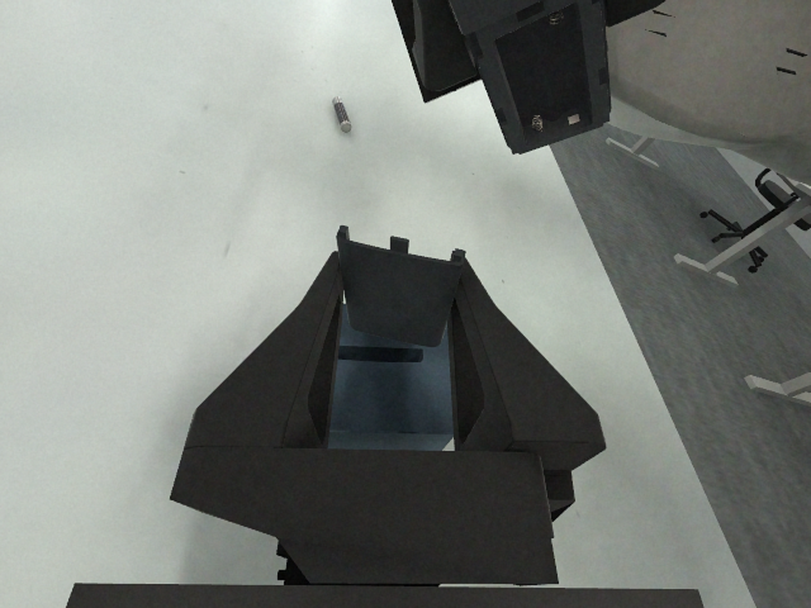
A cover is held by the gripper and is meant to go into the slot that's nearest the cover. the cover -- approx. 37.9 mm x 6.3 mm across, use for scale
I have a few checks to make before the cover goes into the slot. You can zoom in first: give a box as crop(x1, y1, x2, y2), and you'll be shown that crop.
crop(340, 200, 570, 430)
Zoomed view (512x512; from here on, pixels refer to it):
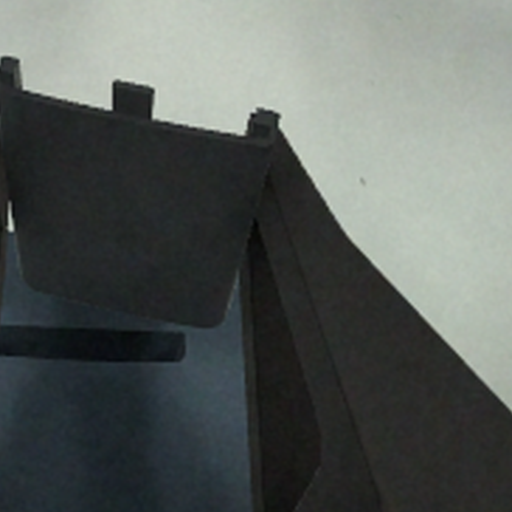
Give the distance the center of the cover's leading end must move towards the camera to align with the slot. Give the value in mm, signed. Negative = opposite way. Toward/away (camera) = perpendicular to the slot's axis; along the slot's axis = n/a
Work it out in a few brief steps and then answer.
Leading end at (123, 300), slot at (87, 344)
Gap along the axis ≈ 15.4 mm
Pushed straight in, it lands at (115, 336)
Its miss has a component of 13.2 px farther from the camera
Scale that way ≈ 4.67 px/mm
Offset = 13.2 / 4.67 = 2.8 mm
Answer: 2.8
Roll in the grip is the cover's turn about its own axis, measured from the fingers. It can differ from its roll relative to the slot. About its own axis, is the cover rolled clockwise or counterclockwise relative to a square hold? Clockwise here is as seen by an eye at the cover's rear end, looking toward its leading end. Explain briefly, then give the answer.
Across its leading end, its midline runs from (29, 279) to (218, 321)
Square in the fingers, that would run from (26, 298) to (219, 302)
So it's rolled about 12° clockwise
Answer: Clockwise
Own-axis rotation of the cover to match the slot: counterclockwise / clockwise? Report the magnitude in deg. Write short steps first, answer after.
Across its leading end, its midline runs from (29, 279) to (218, 321)
Matched to the slot, that would run from (25, 299) to (219, 301)
So it's rolled about 13° clockwise
Answer: Counterclockwise, 13°
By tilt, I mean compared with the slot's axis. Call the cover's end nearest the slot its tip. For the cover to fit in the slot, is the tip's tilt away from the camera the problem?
Yes
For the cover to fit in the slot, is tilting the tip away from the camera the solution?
No
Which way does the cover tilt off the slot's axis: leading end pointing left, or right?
Right
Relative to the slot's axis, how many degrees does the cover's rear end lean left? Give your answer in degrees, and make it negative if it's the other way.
4
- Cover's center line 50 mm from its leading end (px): (132, 137)
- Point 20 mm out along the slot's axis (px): (96, 296)
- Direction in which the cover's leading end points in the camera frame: [-0.05, 0.51, 0.86]
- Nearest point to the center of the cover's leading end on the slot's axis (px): (94, 308)
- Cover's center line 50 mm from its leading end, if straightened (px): (161, 133)
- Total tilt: 5°
